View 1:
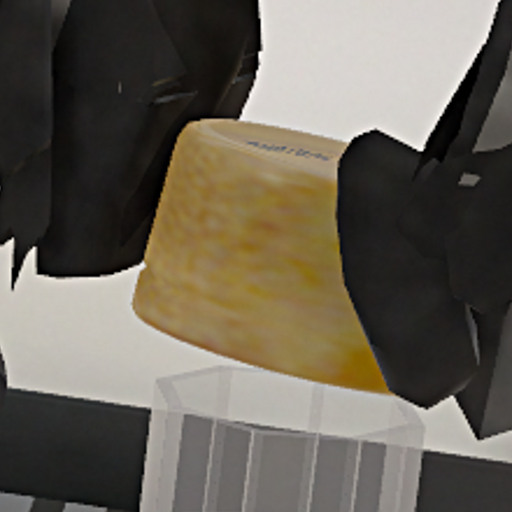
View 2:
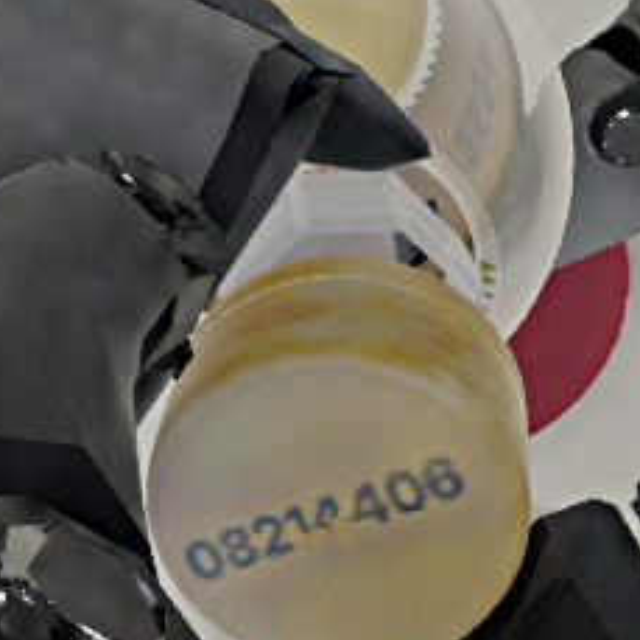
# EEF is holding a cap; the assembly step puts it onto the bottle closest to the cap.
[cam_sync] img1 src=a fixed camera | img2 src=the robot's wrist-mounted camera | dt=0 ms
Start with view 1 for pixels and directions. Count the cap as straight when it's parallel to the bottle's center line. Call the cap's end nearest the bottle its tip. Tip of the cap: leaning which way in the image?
Left
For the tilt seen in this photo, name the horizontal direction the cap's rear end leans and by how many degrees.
Right, 7°
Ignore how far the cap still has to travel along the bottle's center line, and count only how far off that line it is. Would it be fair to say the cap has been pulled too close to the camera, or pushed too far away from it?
pushed
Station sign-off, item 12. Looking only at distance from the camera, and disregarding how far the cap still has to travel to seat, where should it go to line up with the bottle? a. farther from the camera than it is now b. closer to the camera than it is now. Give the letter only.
b
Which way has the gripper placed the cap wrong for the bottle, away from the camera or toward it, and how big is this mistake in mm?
Away from the camera, 5 mm.
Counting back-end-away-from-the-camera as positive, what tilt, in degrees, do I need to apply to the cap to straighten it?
-6 degrees
